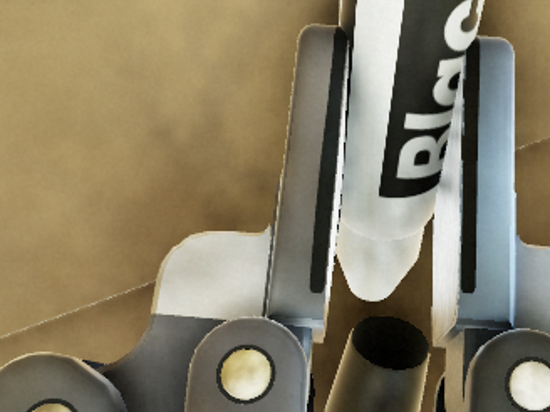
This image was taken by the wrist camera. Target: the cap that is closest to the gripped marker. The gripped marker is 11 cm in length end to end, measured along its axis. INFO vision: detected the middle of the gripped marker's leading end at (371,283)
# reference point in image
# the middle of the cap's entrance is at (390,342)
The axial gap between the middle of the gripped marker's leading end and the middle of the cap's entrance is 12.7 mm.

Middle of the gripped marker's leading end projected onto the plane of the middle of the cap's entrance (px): (359,337)
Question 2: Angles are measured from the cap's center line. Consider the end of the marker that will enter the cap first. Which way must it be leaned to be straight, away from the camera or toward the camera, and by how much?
Toward the camera, 13.5°
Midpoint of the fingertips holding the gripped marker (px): (399,71)
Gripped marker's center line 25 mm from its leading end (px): (386,177)
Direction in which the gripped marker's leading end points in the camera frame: [-0.09, 0.73, 0.68]
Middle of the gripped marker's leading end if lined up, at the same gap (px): (403,288)
